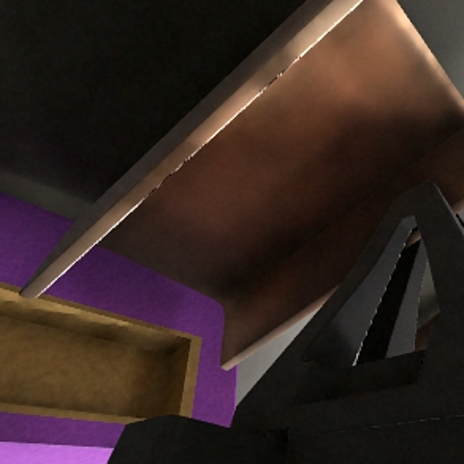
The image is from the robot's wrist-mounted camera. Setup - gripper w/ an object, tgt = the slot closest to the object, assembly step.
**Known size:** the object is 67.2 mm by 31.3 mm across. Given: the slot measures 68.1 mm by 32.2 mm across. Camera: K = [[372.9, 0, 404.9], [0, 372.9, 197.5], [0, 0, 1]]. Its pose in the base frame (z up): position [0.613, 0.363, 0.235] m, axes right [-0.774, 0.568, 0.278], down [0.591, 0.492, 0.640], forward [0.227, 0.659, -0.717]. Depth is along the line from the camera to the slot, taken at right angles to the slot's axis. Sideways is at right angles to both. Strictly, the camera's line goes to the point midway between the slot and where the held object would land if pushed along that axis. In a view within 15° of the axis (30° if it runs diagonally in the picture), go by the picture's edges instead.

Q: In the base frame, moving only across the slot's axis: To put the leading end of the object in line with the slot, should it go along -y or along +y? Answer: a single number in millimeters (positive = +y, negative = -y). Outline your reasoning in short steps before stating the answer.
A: Move toward the bottom of the picture ≈ -0.7 mm, along [0.00, 0.87, 0.49]
Move to the far side ≈ -17.1 mm, along [0.00, 0.49, -0.87]
y: -0.7 × 0.87 + -17.1 × 0.49 = -9.0 mm
=> -9.0
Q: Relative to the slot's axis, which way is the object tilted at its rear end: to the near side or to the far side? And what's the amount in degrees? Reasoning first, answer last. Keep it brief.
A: If it were straight, the object would be seen about 43° from end-on
It's seen about 42° from end-on
Its rear end leans 43 - 42 = 1° to the near side, so its leading end points to the far side
=> near side, 1°
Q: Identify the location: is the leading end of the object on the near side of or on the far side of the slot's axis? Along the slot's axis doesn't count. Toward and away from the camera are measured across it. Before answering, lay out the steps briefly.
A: Leading end at (155,300), slot at (84,357)
Gap along the axis ≈ 17.7 mm
Pushed straight in, it lands at (125,325)
Its miss has a component of 51.7 px to the far side
Scale that way ≈ 3.03 px/mm
Offset = 51.7 / 3.03 = 17.1 mm
=> far side
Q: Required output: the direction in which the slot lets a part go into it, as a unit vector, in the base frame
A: [1.00, 0.00, 0.00]
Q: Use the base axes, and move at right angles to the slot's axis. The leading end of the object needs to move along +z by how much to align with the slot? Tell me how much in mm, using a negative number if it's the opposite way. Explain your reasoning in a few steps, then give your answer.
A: Move toward the bottom of the picture ≈ -0.7 mm, along [0.00, 0.87, 0.49]
Move to the far side ≈ -17.1 mm, along [0.00, 0.49, -0.87]
z: -0.7 × 0.49 + -17.1 × -0.87 = 14.5 mm
=> 14.5
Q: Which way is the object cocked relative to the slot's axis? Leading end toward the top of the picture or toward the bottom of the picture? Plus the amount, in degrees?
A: up, 1°
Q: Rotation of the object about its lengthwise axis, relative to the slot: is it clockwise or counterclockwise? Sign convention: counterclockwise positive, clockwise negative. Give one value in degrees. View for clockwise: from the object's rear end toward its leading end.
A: -6
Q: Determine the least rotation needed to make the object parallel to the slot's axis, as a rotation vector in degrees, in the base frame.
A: [0, -1, 1]
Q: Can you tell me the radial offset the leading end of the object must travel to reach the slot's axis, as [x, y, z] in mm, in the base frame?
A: [0.0, -9.0, 14.5]
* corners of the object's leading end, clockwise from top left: (74,221), (241,303), (228,370), (16,295)
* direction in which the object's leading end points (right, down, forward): [-0.79, 0.57, 0.23]
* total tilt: 1°
